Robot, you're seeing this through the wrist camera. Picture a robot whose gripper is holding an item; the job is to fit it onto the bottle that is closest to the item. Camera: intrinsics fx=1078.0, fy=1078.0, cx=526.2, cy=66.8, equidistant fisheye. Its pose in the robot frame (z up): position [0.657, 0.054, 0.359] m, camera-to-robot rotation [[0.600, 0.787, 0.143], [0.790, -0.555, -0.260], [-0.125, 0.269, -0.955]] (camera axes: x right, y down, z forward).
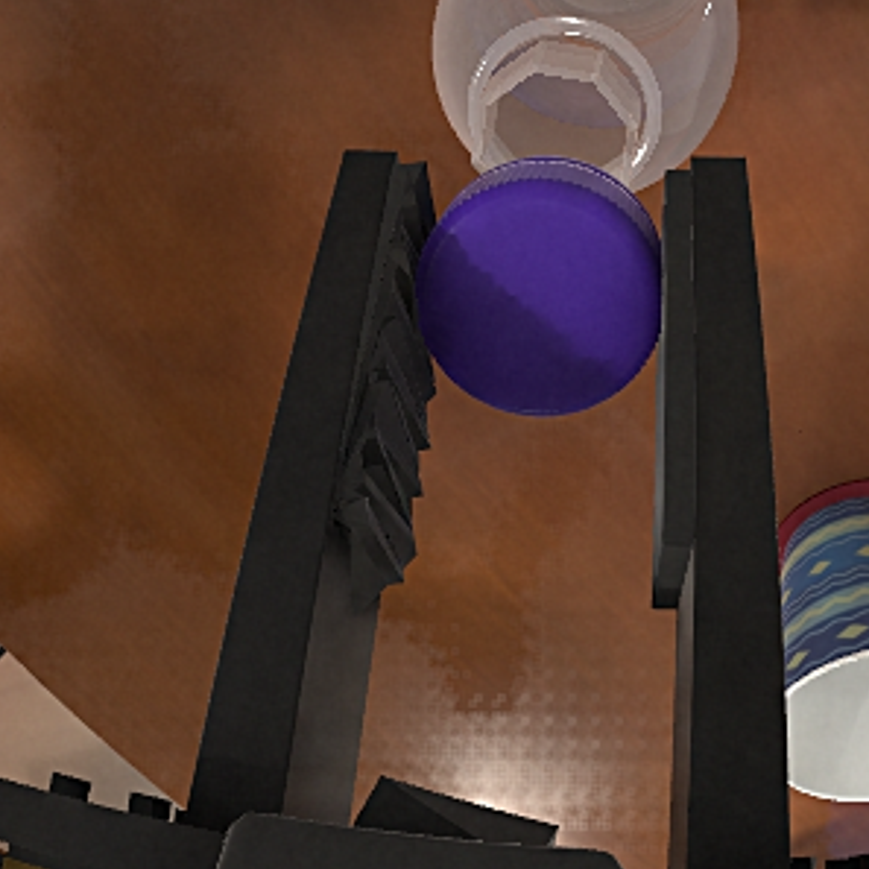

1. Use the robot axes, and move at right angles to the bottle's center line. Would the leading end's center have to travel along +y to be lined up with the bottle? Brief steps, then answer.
Move right ≈ -3.6 mm, along [0.77, 0.63, 0.00]
Move farther from the camera ≈ -9.7 mm, along [0.63, -0.77, 0.00]
y: -3.6 × 0.63 + -9.7 × -0.77 = 5.2 mm
Answer: yes
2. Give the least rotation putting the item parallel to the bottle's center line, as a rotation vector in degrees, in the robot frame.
[7, 7, 0]
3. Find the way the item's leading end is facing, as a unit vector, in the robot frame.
[0.12, -0.13, -0.98]
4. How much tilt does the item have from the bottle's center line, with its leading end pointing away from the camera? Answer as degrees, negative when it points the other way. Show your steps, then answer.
If it were straight, the item would be seen about 27° from end-on
It's seen about 17° from end-on
Its tail end leans 27 - 17 = 10° closer to the camera, so its leading end points farther from the camera
Answer: 10
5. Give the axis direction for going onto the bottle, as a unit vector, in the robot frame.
[0.00, 0.00, -1.00]
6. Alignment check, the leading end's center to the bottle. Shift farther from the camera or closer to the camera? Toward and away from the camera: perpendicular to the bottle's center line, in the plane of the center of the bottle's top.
closer
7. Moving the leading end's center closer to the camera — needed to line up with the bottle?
yes
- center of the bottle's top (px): (553, 145)
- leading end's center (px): (548, 266)
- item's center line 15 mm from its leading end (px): (538, 302)
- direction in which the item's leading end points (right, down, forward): [0.09, -0.10, 0.99]
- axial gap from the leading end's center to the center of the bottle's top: 18.0 mm
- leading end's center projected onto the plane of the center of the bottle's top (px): (561, 211)
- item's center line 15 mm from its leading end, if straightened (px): (534, 321)
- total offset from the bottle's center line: 10.3 mm
